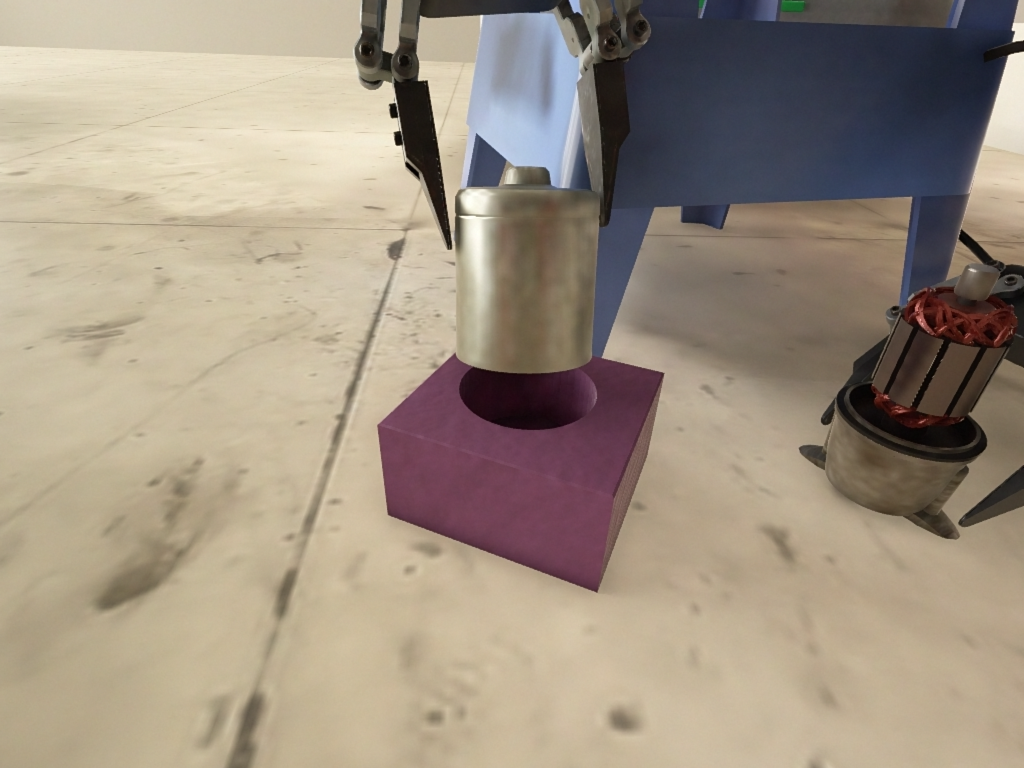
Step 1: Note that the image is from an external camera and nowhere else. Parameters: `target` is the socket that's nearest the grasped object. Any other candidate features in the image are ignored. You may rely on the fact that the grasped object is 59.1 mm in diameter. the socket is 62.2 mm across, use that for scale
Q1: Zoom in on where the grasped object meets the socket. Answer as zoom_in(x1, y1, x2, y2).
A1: zoom_in(330, 110, 730, 510)
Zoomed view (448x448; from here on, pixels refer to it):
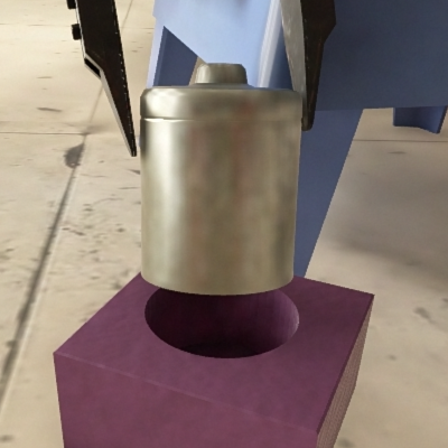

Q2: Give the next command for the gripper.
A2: Swing the grasped object's top 15 deg to the near side, pivoting on its leading end. Move the grasped object 3 mm right. Then guide it straight in.

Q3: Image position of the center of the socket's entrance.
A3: (221, 311)

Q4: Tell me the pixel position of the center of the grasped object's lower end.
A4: (216, 273)

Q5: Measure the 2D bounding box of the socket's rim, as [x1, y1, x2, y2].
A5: [144, 273, 299, 358]

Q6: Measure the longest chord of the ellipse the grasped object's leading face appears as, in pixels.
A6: 152 px

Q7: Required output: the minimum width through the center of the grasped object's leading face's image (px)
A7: 39 px

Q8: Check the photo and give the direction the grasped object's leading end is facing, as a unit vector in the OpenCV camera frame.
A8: [-0.02, 0.95, 0.31]

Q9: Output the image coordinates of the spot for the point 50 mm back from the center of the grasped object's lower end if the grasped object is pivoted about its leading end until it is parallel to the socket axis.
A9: (223, 148)

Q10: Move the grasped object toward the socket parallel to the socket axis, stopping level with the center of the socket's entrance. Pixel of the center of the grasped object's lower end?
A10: (214, 310)
